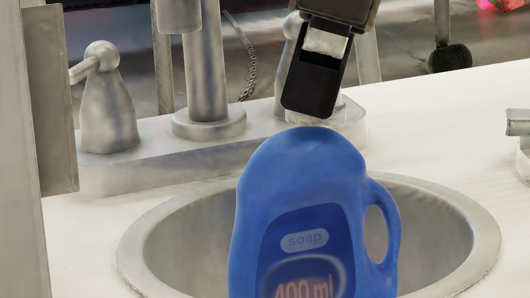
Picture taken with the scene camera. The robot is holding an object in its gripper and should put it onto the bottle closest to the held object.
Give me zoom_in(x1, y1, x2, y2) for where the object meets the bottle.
zoom_in(270, 80, 370, 180)
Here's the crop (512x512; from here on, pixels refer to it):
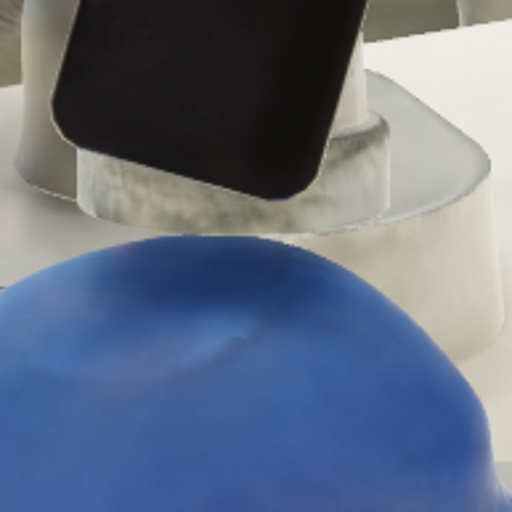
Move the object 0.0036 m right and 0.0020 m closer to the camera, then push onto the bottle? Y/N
No. That move goes the wrong way. Swing the object's upper end 3° left and 9° closer to the camera, pivoting on its bottom. Move the object 0.0036 m left and 0.0020 m closer to the camera. Then slide it straight on.
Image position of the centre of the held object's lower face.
[233, 207]
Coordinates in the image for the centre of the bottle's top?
[190, 252]
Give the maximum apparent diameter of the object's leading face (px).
312
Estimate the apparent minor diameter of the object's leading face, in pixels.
58
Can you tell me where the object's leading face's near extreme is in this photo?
[236, 237]
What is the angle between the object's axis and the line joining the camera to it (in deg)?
79
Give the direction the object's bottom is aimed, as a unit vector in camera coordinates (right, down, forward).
[0.00, 0.98, 0.20]
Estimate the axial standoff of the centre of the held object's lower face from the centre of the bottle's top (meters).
0.0030
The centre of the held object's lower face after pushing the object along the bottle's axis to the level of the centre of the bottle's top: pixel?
[234, 242]
